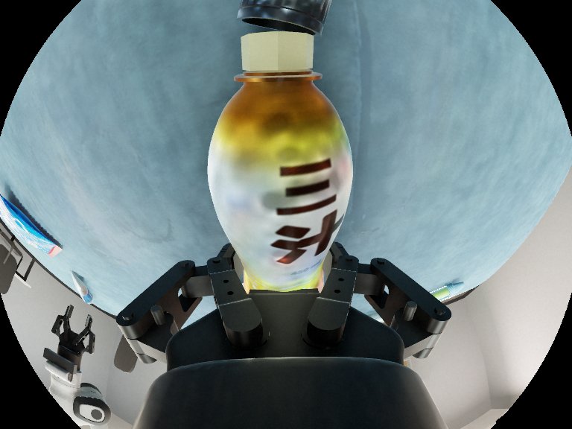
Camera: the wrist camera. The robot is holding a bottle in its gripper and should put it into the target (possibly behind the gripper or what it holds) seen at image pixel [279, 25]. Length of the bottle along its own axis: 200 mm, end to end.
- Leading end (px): (277, 34)
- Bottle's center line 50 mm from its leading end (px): (279, 153)
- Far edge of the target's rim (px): (278, 29)
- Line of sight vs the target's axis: 82 deg
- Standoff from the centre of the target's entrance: 0.38 cm
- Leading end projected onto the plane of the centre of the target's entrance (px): (279, 25)

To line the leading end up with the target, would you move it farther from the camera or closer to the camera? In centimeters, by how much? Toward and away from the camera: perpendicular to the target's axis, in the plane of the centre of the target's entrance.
Hard to tell from this view: probably between 0.60 cm closer and 0.60 cm farther. I'd look again from closer, or from another side.

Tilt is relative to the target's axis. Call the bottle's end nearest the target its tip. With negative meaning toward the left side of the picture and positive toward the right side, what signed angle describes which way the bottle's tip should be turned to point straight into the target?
+14°

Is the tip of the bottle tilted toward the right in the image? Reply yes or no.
no
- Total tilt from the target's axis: 14 deg
